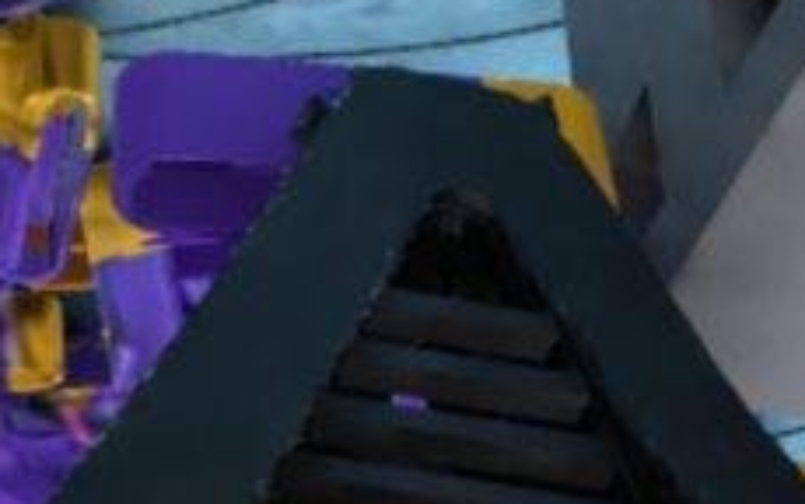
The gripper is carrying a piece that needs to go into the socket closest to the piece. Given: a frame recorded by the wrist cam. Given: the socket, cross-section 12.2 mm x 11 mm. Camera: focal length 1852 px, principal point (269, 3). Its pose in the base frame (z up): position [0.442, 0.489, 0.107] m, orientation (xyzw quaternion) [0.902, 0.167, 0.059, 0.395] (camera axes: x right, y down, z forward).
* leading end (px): (605, 177)
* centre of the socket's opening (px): (633, 181)
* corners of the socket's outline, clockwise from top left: (647, 82), (664, 200), (619, 279), (604, 163)
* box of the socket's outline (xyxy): [604, 82, 664, 279]
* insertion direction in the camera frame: [0.98, 0.15, 0.12]
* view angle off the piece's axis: 69 degrees
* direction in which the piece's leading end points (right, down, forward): [0.98, 0.09, 0.17]

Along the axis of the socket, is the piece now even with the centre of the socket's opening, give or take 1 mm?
no
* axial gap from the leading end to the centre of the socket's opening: 3.4 mm
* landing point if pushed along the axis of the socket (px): (645, 183)
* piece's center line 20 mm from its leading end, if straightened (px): (364, 144)

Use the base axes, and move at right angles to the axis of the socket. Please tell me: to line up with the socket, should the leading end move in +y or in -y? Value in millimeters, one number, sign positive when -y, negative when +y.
2.3

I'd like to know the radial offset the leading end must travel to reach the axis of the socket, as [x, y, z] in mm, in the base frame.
[0.4, -2.3, -2.0]

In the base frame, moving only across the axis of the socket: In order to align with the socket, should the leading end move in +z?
no

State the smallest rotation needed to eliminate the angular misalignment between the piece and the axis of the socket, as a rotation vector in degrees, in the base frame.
[1, -4, 0]

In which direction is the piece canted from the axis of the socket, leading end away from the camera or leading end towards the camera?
away

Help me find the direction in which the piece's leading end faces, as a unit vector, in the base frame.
[0.98, 0.16, -0.07]

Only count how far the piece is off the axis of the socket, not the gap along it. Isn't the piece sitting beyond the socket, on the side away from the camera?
No

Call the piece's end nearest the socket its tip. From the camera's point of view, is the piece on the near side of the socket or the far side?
The near side.
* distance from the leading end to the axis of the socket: 3.0 mm
